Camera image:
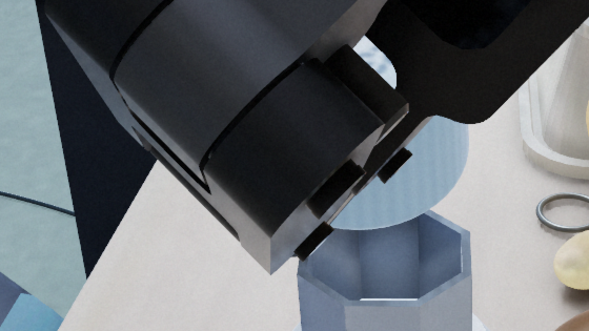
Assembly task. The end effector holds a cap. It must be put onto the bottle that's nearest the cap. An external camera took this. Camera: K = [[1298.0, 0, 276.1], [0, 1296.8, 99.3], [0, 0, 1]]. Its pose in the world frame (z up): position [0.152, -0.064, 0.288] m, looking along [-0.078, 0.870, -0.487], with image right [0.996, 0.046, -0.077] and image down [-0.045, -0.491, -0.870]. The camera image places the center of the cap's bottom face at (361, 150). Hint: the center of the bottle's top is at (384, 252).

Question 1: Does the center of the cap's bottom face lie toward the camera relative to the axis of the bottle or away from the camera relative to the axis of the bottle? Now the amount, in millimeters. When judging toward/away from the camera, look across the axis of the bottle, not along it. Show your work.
Bottom at (361, 150), bottle at (384, 252)
Gap along the axis ≈ 11.2 mm
Pushed straight on, it lands at (364, 208)
Its miss has a component of 44.5 px away from the camera
Scale that way ≈ 3.62 px/mm
Offset = 44.5 / 3.62 = 12.3 mm
So: away, 12.3 mm
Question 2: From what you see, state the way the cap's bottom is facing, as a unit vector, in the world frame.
[0.01, 0.26, -0.97]
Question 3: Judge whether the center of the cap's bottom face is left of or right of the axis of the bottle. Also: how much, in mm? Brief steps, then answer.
Bottom at (361, 150), bottle at (384, 252)
Gap along the axis ≈ 11.2 mm
Pushed straight on, it lands at (364, 208)
Its miss has a component of 17.7 px left
Scale that way ≈ 6.27 px/mm
Offset = 17.7 / 6.27 = 2.8 mm
So: left, 2.8 mm
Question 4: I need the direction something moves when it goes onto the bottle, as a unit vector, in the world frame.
[0.00, 0.00, -1.00]
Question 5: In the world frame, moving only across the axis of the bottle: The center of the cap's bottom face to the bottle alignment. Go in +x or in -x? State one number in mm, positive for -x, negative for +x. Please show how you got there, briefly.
Move right ≈ 2.8 mm, along [1.00, 0.01, 0.00]
Move away from the camera ≈ -12.3 mm, along [-0.01, 1.00, 0.00]
x: 2.8 × 1.0 + -12.3 × -0.01 = 2.9 mm
So: -2.9
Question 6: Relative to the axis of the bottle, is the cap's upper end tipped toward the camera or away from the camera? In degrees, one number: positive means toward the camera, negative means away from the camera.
15
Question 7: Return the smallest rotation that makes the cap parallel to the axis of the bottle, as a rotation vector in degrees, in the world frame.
[-15, 1, 0]
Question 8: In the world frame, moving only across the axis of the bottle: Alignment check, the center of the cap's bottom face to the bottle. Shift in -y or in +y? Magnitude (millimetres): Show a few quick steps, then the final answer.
Move right ≈ 2.8 mm, along [1.00, 0.01, 0.00]
Move away from the camera ≈ -12.3 mm, along [-0.01, 1.00, 0.00]
y: 2.8 × 0.01 + -12.3 × 1.0 = -12.3 mm
So: -y, 12.3 mm
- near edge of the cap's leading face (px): (365, 232)
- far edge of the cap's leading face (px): (358, 77)
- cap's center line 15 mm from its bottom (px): (356, 83)
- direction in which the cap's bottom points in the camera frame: [0.10, 0.71, 0.70]
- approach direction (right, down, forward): [0.08, 0.87, 0.49]
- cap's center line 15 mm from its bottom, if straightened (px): (357, 68)
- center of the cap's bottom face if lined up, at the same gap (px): (381, 192)
